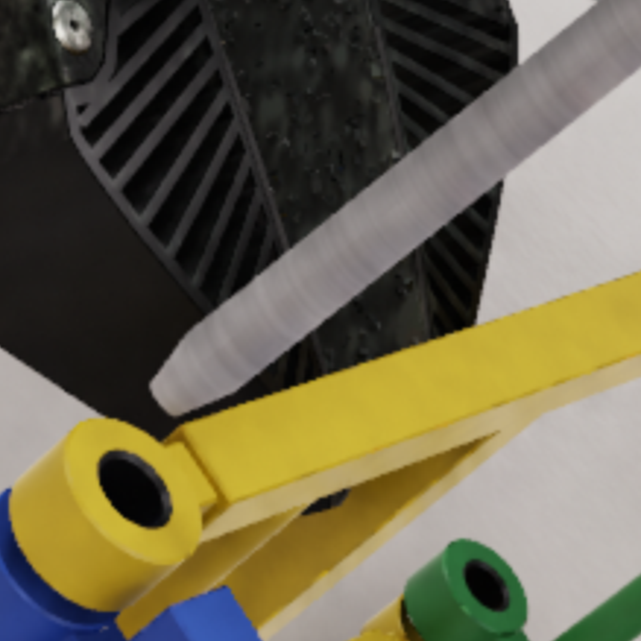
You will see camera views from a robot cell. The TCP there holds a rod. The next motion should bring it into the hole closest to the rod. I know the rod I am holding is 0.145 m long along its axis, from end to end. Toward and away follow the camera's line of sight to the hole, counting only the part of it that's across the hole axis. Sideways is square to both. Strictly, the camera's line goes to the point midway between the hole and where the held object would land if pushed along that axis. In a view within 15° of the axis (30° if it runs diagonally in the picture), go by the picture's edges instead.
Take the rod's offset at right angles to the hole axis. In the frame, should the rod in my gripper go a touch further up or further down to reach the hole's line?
down
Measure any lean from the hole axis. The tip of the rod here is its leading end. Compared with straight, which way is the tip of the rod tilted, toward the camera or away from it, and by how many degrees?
Toward the camera, 15.8°
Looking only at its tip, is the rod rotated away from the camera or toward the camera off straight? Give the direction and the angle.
Toward the camera, 15.8°
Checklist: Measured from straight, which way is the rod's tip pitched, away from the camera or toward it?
The tip is pitched 15.8° toward the camera.
